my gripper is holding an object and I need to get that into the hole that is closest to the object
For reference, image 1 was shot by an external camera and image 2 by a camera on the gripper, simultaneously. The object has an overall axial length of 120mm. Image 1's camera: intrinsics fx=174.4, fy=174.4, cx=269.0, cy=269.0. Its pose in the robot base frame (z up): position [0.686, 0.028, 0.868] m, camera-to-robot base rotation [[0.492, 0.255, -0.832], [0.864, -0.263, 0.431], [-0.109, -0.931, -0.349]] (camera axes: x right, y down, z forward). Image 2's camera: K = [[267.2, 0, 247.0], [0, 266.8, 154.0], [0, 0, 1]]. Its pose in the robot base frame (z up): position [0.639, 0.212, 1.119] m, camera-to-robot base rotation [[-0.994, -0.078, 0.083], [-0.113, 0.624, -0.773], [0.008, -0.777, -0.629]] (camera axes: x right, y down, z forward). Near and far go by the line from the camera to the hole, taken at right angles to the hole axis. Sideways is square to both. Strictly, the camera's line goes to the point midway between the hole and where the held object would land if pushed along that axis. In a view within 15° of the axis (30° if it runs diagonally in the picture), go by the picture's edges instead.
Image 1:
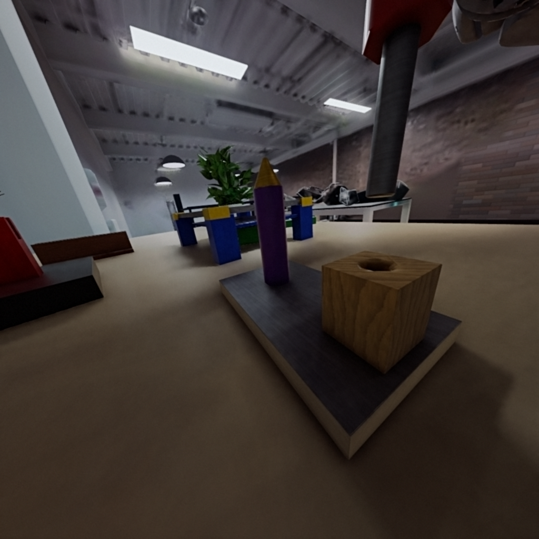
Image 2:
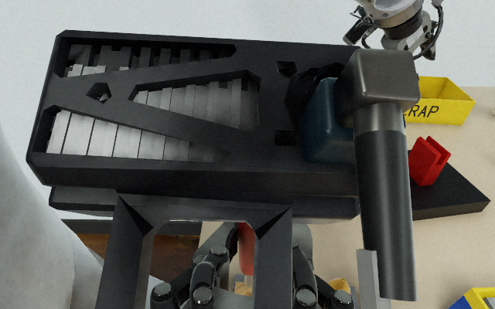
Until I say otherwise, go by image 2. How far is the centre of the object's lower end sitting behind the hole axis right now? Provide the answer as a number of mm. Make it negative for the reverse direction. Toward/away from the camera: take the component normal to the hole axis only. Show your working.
Image 2: bottom at (249, 283), hole at (248, 297)
Image 1: bottom at (379, 196), hole at (376, 264)
Let g be the gap along the axis, d the offset away from image 2's camera, and s the offset to the right in image 2
s ≈ 0.4 mm
In image 2 it looks 12.3 mm out along the axis: 0.39 g + 0.92 d = 12.3
In image 1 it looks 23.1 mm out along the axis: 0.94 g - 0.3 d + 0.14 s = 23.1
Solving: g = 25.4 mm, d = 2.6 mm
Final answer: +2.6
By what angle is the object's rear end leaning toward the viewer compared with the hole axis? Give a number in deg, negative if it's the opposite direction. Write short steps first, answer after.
Bottom at (249, 283)
50 mm back along its center line: (250, 259)
If it were straight, that would be at (249, 254)
The difference has a component of 5.1 px toward the viewer
At about 1.13 px/mm, that's 5.1 / 1.13 = 4.5 mm
Its rear end leans asin(4.5 / 50) = 5° that way, so its bottom points away from the viewer
Final answer: +5
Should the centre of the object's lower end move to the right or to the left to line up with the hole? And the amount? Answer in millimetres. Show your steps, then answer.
Bottom at (249, 283), hole at (248, 297)
Gap along the axis ≈ 25.3 mm
Pushed straight in, it lands at (248, 295)
Its miss has a component of 0.4 px to the right
Scale that way ≈ 1.0 px/mm
Offset = 0.4 / 1.0 = 0.4 mm
Final answer: left, 0.4 mm
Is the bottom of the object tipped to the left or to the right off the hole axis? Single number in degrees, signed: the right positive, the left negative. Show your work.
Bottom at (249, 283)
50 mm back along its center line: (250, 259)
If it were straight, that would be at (249, 254)
The difference has a component of 0.5 px to the right
At about 1.22 px/mm, that's 0.5 / 1.22 = 0.4 mm
Its rear end leans asin(0.4 / 50) = 0° that way
Final answer: 0
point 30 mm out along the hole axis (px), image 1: (386, 181)
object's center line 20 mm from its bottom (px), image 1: (389, 126)
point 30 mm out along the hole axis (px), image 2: (248, 283)
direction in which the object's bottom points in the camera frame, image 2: [-0.01, 0.72, 0.70]
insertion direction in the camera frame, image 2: [-0.01, 0.78, 0.63]
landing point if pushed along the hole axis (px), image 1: (372, 266)
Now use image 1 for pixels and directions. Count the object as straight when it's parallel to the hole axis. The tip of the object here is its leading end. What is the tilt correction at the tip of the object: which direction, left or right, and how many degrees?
Right, 2°
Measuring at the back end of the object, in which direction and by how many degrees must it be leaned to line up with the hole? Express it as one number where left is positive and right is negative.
+2°
